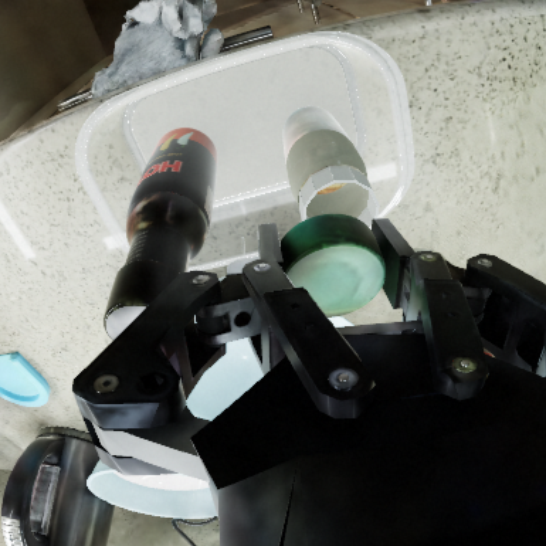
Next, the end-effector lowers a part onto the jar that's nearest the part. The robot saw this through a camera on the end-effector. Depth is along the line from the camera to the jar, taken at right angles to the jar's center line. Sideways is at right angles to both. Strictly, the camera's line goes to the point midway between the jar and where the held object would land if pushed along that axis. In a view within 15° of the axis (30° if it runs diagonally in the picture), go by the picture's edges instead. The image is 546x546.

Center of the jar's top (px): (341, 214)
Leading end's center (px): (326, 254)
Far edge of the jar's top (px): (349, 244)
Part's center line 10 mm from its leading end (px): (330, 271)
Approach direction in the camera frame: [0.00, -0.59, 0.81]
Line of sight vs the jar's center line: 35.8 degrees
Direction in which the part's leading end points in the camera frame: [-0.01, -0.63, 0.78]
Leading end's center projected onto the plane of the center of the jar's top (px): (316, 216)
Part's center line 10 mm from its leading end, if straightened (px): (330, 270)
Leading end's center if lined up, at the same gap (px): (354, 251)
